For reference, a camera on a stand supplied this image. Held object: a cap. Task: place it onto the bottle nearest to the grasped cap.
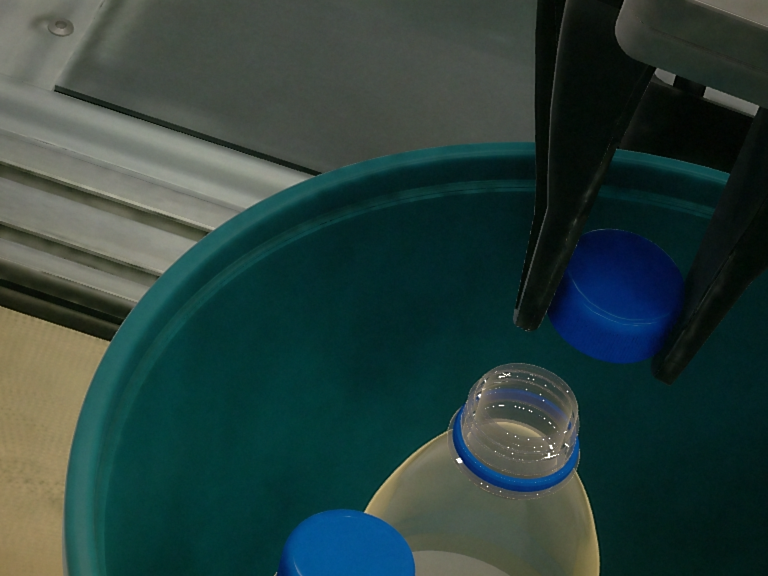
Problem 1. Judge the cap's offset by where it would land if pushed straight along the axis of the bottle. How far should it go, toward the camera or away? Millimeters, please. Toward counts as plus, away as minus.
+9 mm
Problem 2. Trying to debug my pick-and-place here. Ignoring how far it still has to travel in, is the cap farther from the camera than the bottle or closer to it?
Farther
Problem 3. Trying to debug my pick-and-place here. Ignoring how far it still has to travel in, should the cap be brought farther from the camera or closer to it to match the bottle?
Closer
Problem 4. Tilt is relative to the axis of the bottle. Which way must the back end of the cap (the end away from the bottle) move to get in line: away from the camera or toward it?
Away from the camera
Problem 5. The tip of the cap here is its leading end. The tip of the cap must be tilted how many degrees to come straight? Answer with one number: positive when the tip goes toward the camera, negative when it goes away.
+4.1°
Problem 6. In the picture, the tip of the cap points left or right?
left
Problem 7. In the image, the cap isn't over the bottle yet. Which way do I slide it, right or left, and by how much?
Left, 11 mm
